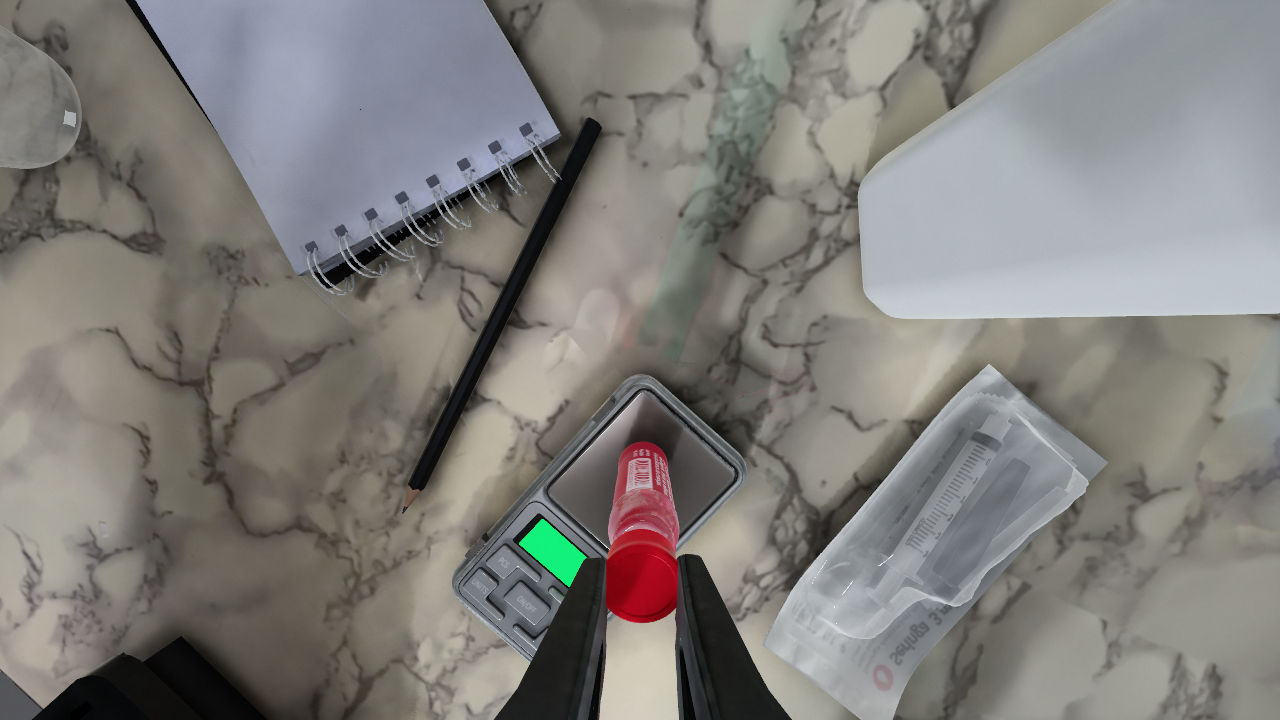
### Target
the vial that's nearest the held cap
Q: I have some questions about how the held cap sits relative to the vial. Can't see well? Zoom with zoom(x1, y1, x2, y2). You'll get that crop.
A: zoom(570, 450, 710, 590)
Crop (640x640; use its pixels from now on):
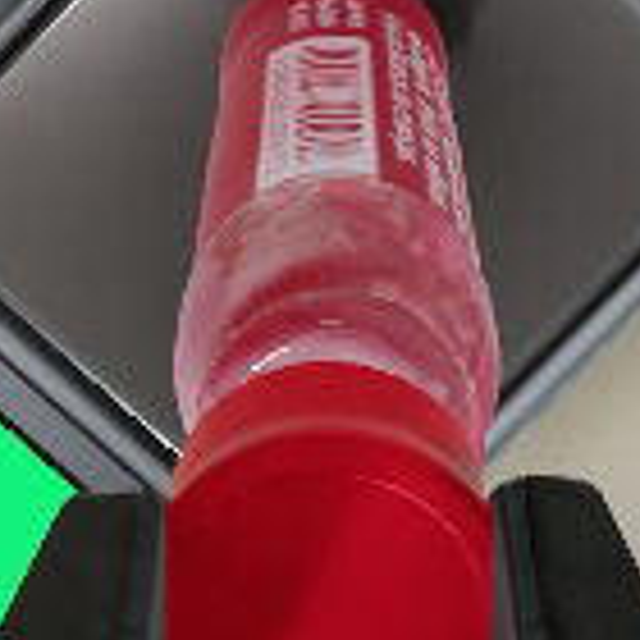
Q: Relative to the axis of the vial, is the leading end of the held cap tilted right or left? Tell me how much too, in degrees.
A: 0 degrees
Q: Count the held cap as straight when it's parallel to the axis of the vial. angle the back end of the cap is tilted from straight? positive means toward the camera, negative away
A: -3°
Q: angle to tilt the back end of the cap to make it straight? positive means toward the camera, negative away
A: +3°
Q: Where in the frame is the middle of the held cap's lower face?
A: (327, 503)
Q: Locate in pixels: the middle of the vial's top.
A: (338, 457)
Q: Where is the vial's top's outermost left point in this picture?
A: (188, 457)
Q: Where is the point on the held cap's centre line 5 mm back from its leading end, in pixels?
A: (327, 566)
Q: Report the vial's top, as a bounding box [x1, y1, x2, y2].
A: [190, 316, 484, 597]
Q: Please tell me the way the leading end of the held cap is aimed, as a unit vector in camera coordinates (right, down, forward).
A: [0.00, -0.15, 0.99]
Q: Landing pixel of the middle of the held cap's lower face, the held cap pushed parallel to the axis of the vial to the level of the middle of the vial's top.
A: (327, 462)
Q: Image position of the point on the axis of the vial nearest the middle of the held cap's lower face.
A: (338, 498)
